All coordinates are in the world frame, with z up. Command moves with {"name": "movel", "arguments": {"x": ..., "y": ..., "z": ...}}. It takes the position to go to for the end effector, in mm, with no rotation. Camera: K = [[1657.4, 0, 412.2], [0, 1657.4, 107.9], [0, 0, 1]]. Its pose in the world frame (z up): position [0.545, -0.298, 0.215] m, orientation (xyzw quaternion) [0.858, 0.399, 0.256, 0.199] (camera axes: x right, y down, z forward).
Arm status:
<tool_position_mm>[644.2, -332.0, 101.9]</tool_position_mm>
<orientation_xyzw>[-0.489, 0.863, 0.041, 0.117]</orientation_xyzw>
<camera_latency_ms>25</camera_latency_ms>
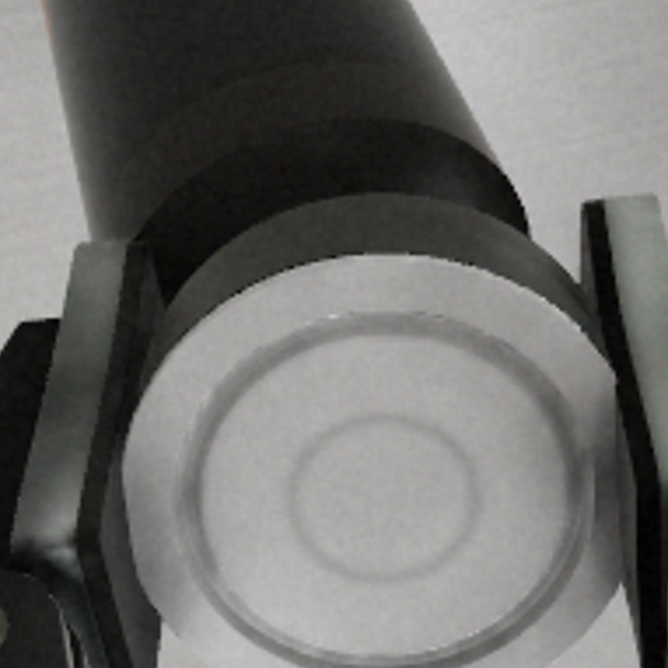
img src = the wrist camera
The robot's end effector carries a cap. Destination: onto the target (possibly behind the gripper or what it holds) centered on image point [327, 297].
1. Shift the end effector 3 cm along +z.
{"name": "movel", "arguments": {"x": 644.2, "y": -332.0, "z": 131.9}}
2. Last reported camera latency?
25 ms
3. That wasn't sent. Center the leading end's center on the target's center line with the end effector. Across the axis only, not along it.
{"name": "movel", "arguments": {"x": 645.4, "y": -333.1, "z": 101.9}}
